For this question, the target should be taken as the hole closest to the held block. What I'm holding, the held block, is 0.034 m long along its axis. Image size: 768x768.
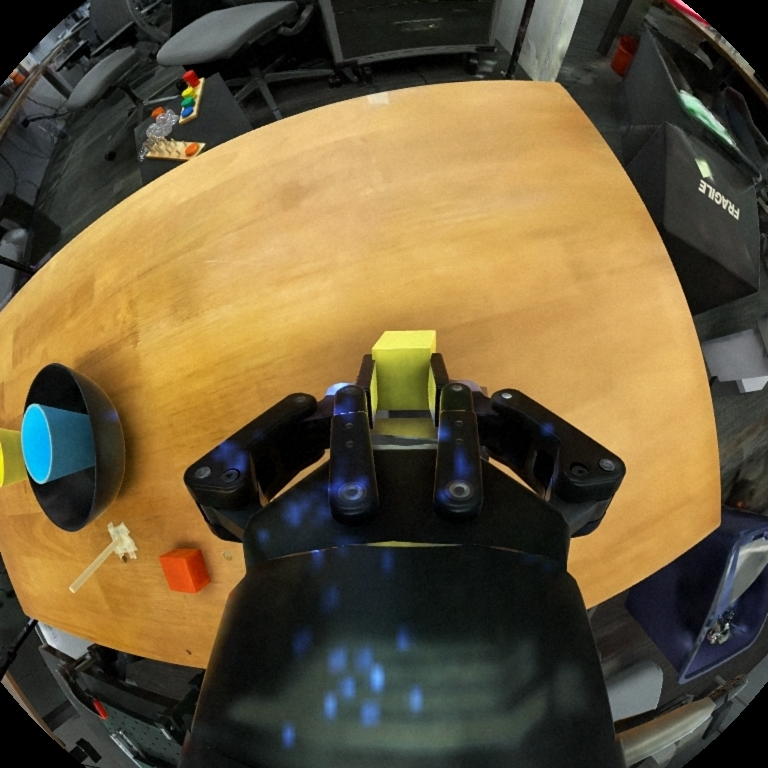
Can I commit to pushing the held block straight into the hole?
Yes. It's lined up and straight, so push it straight in.
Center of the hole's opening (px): (407, 403)
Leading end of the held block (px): (407, 397)
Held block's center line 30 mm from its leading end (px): (405, 345)
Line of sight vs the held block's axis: 61°
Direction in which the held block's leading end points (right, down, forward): [0.05, 0.90, 0.44]
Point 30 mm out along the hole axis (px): (406, 352)
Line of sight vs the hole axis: 61°
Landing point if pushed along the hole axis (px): (407, 403)
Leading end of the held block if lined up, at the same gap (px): (407, 397)
